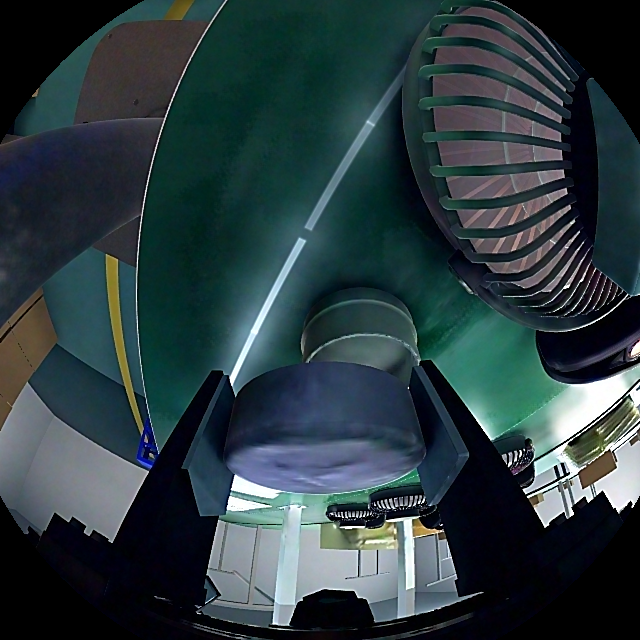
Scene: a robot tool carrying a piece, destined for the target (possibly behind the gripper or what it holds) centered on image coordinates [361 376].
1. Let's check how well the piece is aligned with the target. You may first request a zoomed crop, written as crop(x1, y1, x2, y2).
crop(110, 220, 470, 580)
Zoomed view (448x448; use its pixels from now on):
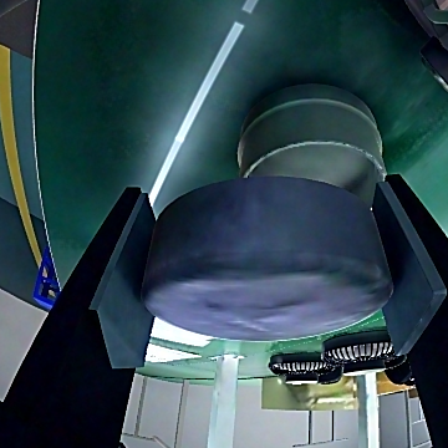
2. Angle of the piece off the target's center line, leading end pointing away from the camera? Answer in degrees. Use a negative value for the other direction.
+1
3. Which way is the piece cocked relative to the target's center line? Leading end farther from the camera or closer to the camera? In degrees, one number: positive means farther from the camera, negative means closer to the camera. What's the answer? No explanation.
+1
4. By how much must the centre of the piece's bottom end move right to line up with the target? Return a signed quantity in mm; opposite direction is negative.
+15.6
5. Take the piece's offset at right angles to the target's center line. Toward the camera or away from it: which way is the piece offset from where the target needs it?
Toward
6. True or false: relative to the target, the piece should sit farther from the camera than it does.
True
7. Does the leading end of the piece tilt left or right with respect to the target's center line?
Left
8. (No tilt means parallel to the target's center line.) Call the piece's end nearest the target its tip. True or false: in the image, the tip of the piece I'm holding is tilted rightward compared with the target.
False
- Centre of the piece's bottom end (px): [265, 249]
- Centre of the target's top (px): [313, 194]
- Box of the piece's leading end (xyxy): [154, 176, 376, 289]
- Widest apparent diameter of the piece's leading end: 222 px
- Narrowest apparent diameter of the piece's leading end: 113 px
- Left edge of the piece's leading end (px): [160, 251]
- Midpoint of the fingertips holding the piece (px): [264, 228]
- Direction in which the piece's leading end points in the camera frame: [-0.02, -0.62, 0.78]
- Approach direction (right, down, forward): [0.05, -0.64, 0.77]
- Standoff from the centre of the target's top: 32.6 mm
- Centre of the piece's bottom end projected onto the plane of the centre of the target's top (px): [269, 165]
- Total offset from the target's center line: 23.2 mm
